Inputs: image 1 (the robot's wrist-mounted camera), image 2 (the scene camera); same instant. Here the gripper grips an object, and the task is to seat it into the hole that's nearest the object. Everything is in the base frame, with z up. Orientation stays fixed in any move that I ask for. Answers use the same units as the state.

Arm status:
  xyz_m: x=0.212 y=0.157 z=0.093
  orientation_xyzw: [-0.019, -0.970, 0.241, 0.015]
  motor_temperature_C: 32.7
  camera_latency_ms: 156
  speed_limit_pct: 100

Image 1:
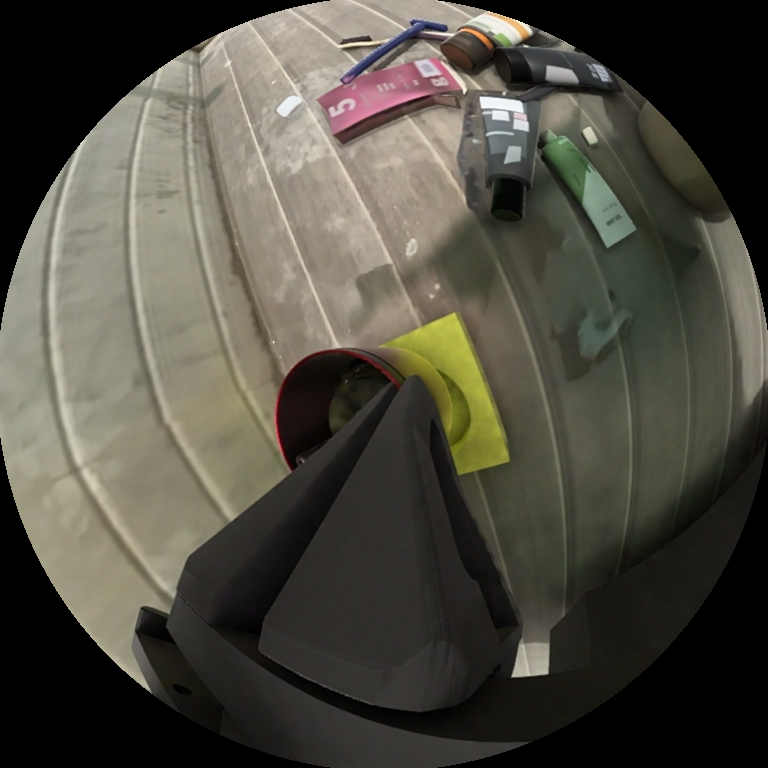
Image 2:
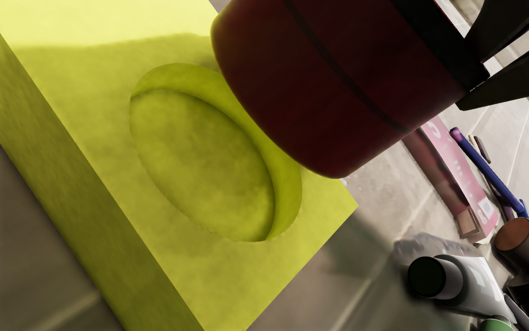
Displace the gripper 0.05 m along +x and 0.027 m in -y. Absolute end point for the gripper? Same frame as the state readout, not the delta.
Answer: x=0.262 y=0.130 z=0.093
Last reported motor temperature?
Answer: 32.7 C
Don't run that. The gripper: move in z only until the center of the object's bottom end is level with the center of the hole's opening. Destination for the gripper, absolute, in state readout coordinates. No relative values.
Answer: x=0.212 y=0.157 z=0.072
